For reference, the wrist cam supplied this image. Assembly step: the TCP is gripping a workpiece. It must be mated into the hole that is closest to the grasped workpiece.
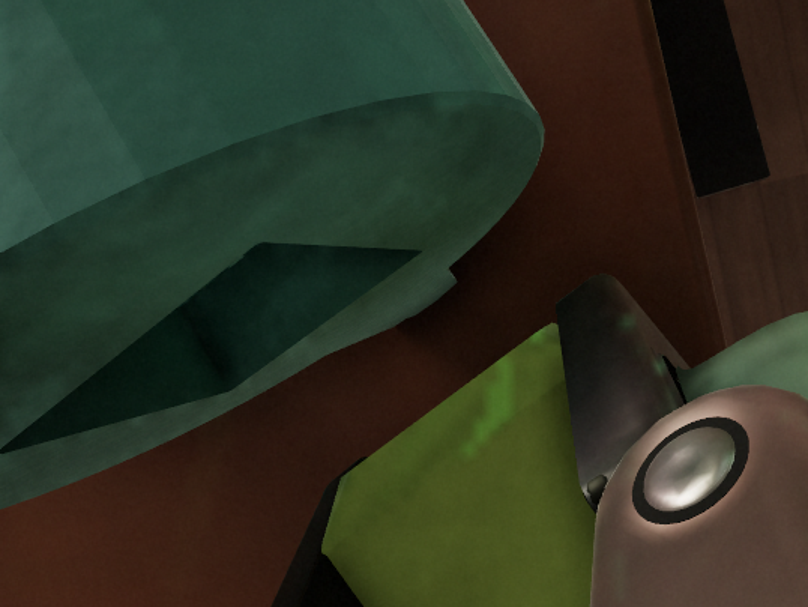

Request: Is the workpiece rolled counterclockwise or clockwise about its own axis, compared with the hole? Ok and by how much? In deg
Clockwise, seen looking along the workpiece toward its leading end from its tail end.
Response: clockwise, 7°
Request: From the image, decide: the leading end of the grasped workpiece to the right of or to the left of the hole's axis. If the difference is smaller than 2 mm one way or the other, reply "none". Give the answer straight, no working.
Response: right
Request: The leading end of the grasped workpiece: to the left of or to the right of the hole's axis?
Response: right
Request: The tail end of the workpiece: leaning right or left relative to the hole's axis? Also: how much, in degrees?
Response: right, 5°
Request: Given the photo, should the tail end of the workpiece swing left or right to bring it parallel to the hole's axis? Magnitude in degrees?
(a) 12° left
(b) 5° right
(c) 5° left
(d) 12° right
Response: c
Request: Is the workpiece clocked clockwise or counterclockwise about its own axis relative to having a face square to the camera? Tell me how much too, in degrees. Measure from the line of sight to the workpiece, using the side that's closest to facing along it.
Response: counterclockwise, 14°
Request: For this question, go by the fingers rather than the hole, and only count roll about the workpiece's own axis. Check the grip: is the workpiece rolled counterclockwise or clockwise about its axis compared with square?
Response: clockwise
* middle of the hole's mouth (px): [240, 337]
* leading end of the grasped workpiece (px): [455, 393]
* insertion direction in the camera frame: [-0.53, -0.84, 0.10]
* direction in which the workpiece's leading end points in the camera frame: [-0.59, -0.80, 0.07]
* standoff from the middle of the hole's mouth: 18 mm
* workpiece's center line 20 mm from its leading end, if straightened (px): [551, 548]
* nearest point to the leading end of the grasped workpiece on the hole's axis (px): [322, 476]
